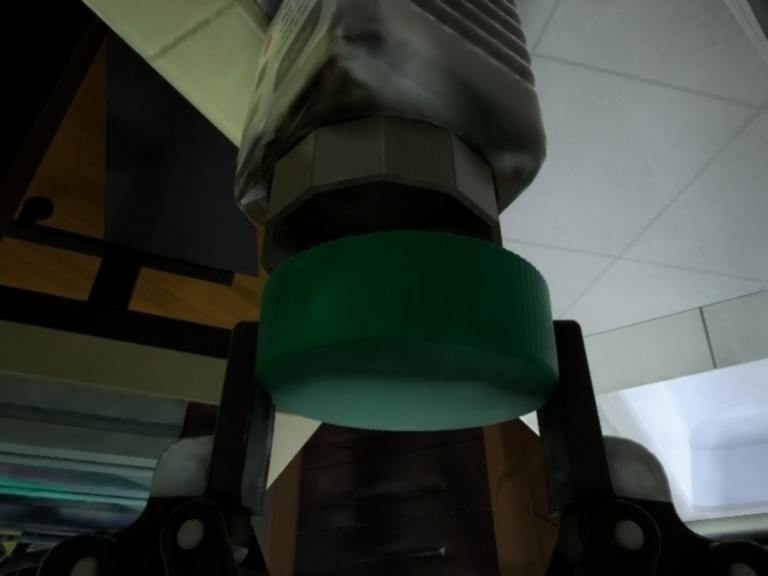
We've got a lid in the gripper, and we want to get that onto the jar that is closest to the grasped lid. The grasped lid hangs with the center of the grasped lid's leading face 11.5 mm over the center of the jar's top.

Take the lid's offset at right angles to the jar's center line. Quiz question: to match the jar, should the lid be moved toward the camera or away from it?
Toward it

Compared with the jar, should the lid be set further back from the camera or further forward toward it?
Further forward

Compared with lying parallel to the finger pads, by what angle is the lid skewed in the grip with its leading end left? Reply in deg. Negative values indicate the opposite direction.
0

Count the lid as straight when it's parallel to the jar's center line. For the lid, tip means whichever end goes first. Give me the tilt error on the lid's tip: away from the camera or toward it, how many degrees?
Toward the camera, 6°
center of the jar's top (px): x=382, y=264
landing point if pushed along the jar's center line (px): x=403, y=270
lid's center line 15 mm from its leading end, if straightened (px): x=406, y=366
